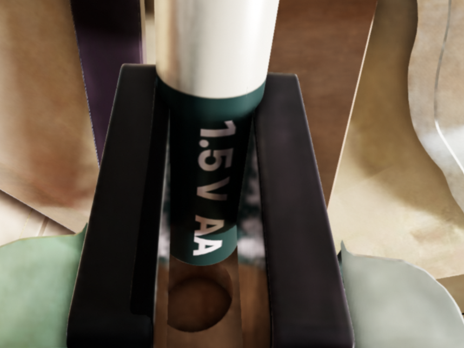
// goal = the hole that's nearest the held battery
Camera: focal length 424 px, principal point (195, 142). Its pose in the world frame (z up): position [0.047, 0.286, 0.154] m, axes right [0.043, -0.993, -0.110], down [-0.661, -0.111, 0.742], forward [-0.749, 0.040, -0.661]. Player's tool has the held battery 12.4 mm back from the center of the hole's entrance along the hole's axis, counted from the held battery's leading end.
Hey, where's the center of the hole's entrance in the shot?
(192, 290)

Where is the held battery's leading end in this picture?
(199, 235)

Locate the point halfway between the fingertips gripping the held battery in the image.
(206, 116)

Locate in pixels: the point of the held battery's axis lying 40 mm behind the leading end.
(214, 23)

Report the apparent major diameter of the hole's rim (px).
81 px

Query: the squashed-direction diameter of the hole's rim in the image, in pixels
77 px

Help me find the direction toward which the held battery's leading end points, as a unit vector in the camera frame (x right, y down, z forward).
[-0.04, 0.77, 0.63]

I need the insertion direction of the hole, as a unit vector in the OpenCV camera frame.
[0.10, 0.67, 0.74]

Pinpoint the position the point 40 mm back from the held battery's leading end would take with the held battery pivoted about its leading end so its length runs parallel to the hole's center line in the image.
(167, 49)

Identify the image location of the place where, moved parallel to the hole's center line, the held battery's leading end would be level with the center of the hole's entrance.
(204, 266)

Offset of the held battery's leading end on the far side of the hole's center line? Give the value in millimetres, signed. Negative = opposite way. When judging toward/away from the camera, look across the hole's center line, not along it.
4.2

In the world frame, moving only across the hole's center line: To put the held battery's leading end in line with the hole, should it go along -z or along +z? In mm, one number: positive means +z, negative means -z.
5.0

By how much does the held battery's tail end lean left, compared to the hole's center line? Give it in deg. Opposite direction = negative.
-9

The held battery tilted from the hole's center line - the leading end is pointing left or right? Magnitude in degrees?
Left, 9°

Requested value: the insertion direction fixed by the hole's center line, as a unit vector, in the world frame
[-0.99, -0.14, 0.00]

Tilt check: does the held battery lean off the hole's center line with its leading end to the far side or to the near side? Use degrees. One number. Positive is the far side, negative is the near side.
-7

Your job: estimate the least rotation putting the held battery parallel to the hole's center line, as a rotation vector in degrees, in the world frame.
[1, -9, 7]

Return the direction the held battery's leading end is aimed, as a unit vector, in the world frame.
[-0.99, -0.02, 0.16]
